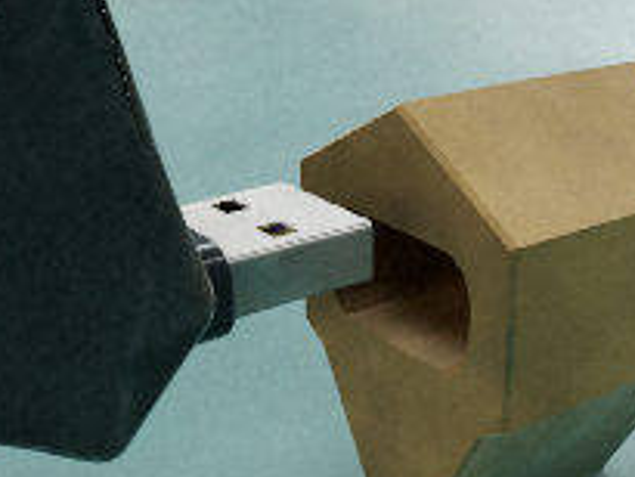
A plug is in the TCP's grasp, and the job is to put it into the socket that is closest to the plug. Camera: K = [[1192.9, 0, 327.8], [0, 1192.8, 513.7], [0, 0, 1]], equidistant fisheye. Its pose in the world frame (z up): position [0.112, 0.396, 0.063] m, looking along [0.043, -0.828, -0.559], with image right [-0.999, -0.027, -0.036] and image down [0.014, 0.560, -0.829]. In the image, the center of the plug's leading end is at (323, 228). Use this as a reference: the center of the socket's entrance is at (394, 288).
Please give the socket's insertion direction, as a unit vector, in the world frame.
[-0.80, -0.60, 0.00]

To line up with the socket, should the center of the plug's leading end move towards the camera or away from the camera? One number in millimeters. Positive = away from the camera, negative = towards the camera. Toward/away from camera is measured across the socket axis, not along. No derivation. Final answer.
0.6

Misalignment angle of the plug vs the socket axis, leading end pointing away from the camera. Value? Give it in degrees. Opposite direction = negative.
0

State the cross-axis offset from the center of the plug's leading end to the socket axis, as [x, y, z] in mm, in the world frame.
[-1.2, 1.6, -5.5]

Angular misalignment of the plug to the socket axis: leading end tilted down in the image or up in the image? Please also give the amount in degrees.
down, 1 degree

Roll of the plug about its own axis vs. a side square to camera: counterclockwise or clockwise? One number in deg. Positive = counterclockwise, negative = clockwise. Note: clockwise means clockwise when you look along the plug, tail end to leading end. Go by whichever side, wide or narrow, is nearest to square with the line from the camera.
-24
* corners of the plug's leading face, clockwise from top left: (277, 180), (373, 222), (372, 281), (279, 234)
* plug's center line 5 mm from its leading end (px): (266, 243)
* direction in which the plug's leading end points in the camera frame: [0.82, -0.33, 0.47]
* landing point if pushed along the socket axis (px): (377, 213)
